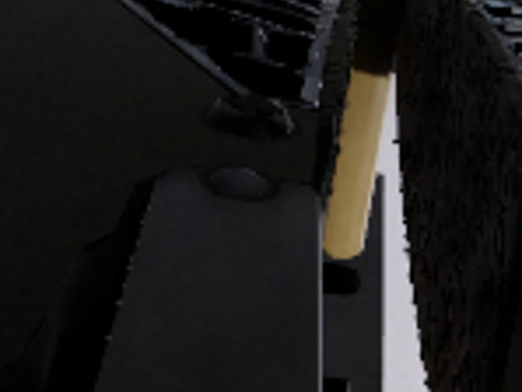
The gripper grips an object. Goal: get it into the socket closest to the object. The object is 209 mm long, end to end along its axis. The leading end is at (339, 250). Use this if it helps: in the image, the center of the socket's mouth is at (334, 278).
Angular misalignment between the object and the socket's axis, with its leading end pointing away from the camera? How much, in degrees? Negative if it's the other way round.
-6

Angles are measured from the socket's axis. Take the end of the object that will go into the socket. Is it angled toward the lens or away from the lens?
Toward the lens

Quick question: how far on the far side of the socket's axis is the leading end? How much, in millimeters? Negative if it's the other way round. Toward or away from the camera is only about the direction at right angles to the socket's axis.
-3.3

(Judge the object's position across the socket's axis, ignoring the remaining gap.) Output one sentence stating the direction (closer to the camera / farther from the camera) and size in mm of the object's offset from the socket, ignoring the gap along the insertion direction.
The object is 3.3 mm closer to the camera.

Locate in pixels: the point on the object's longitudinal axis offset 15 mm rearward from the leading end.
(359, 132)

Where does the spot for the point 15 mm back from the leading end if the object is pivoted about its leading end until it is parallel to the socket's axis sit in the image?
(356, 138)

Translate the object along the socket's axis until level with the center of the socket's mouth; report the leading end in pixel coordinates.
(332, 295)
